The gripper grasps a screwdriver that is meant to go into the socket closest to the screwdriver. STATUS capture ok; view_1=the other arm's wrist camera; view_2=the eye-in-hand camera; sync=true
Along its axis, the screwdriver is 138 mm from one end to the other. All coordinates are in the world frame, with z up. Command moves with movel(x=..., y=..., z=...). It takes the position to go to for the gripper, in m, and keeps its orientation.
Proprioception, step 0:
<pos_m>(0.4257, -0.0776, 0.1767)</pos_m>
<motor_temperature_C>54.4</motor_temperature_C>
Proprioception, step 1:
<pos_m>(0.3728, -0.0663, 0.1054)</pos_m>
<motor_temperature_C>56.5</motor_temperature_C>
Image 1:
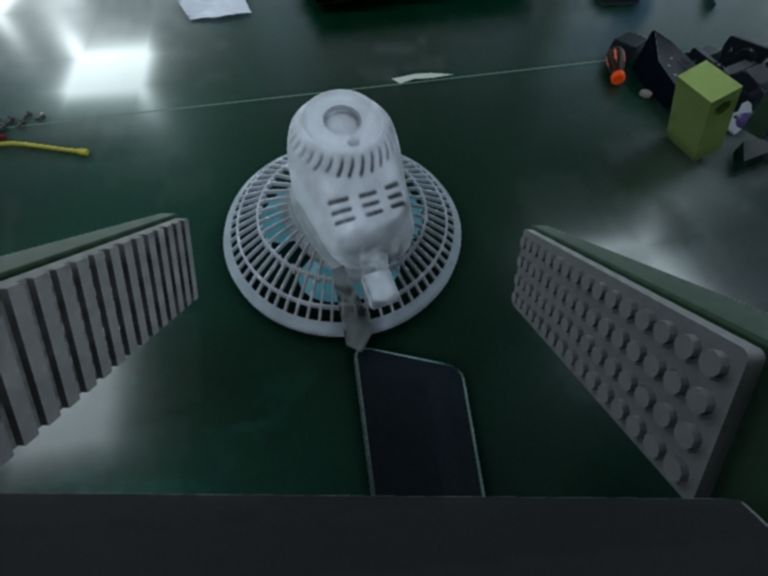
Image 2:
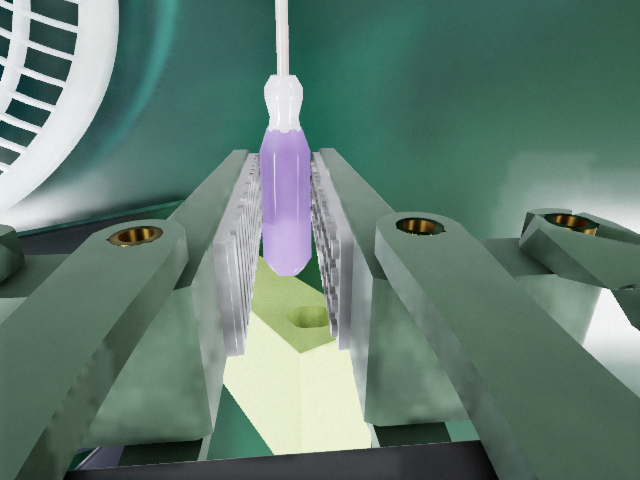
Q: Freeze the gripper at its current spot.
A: movel(x=0.3728, y=-0.0663, z=0.1054)
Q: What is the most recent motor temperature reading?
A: 56.5 C
